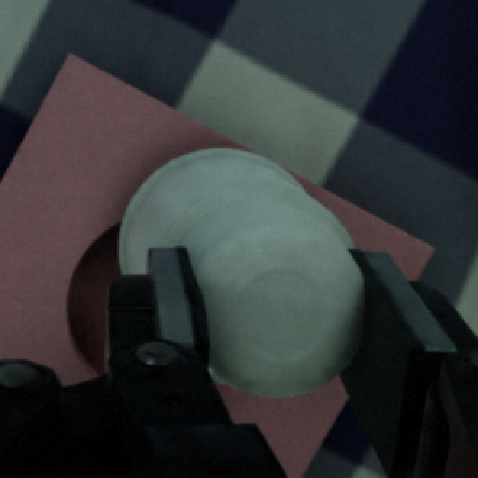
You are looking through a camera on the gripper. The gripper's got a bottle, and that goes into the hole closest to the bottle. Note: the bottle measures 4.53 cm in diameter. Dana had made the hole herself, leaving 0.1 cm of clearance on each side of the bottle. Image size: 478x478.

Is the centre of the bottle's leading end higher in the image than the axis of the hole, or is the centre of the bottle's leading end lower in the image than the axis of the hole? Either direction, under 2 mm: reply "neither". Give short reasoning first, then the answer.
Leading end at (218, 247), hole at (167, 311)
Gap along the axis ≈ 3.4 mm
Pushed straight in, it lands at (216, 246)
Its miss has a component of 65.5 px up in the image
Scale that way ≈ 4.28 px/mm
Offset = 65.5 / 4.28 = 15.3 mm
Answer: higher

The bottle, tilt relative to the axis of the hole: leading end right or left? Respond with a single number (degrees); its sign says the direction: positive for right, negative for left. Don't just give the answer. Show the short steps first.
Leading end at (218, 247)
50 mm back along its center line: (257, 289)
If it were straight, that would be at (258, 278)
The difference has a component of 0.6 px left
At about 5.76 px/mm, that's 0.6 / 5.76 = 0.1 mm
Its tail end leans asin(0.1 / 50) = 0° that way
Answer: 0

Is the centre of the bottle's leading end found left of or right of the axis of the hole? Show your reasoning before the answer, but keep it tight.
Leading end at (218, 247), hole at (167, 311)
Gap along the axis ≈ 3.4 mm
Pushed straight in, it lands at (216, 246)
Its miss has a component of 47.8 px right
Scale that way ≈ 4.36 px/mm
Offset = 47.8 / 4.36 = 11.0 mm
Answer: right

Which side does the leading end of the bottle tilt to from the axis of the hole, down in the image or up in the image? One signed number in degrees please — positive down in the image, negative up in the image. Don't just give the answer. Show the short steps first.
Leading end at (218, 247)
50 mm back along its center line: (257, 289)
If it were straight, that would be at (258, 278)
The difference has a component of 10.5 px down in the image
At about 5.63 px/mm, that's 10.5 / 5.63 = 1.9 mm
Its tail end leans asin(1.9 / 50) = 2° that way, so its leading end points up in the image
Answer: -2
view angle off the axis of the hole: 11 deg
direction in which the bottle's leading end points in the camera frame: [0.07, -0.12, 0.99]
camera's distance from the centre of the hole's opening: 23.0 cm
